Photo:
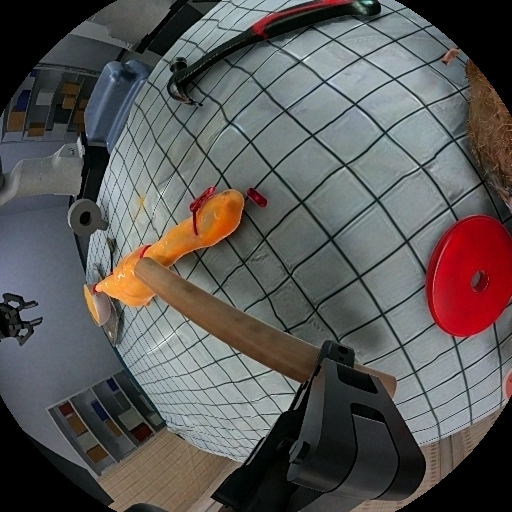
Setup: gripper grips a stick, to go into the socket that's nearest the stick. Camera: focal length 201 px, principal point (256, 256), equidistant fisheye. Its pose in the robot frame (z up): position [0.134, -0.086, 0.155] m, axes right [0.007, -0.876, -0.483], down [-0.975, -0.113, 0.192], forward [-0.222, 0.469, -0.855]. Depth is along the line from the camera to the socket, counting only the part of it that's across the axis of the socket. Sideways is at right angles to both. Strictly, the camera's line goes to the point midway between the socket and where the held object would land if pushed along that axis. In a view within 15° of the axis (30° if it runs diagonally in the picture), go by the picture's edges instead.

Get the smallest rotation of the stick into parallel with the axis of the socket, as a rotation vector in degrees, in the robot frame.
[-1, 0, 0]
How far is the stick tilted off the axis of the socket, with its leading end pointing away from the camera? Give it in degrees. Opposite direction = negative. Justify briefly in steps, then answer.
If it were straight, the stick would be seen about 39° from end-on
It's seen about 40° from end-on
Its back end leans 40 - 39 = 1° farther from the camera, so its leading end points closer to the camera
Answer: -1
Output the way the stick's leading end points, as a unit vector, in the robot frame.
[0.23, 0.97, 0.01]
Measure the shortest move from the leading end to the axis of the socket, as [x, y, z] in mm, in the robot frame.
[-0.9, 0.2, -1.4]
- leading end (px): (144, 268)
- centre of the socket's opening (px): (86, 218)
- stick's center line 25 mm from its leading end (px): (157, 278)
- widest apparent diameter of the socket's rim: 15 px
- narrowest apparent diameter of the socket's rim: 13 px
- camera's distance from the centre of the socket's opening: 45.0 cm
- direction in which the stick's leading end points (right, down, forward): [-0.86, -0.34, 0.39]
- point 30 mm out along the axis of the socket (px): (89, 221)
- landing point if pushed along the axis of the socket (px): (85, 218)
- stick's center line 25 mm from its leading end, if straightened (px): (157, 278)
